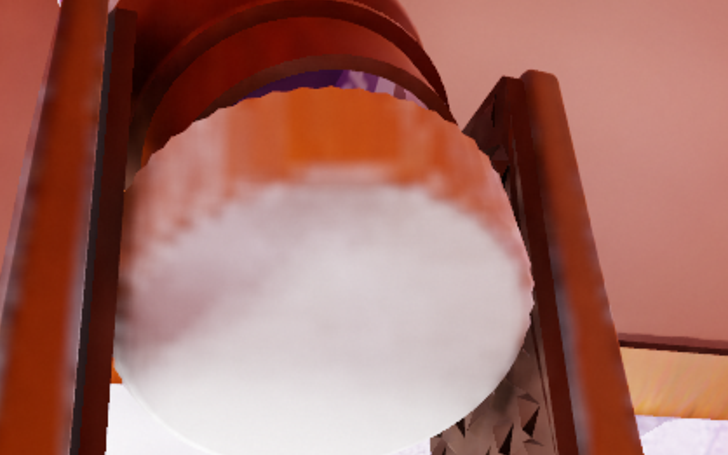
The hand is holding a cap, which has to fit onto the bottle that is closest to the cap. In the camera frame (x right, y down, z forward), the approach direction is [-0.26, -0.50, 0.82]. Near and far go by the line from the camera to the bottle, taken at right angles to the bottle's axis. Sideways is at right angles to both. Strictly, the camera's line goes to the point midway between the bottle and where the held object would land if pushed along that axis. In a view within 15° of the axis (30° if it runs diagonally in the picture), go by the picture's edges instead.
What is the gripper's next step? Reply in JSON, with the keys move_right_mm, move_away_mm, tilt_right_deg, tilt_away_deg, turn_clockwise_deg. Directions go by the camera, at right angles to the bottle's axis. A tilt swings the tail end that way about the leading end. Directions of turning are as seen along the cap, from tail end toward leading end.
{"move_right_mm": 2.6, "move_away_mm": 0.1, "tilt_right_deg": 12, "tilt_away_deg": -5, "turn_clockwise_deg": 0}
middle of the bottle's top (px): (316, 203)
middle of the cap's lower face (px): (311, 253)
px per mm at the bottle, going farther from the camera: 8.6
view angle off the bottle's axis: 34°
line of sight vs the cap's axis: 42°
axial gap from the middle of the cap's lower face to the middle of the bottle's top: 7.0 mm
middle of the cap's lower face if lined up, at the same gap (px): (337, 241)
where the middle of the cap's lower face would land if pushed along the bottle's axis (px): (292, 214)
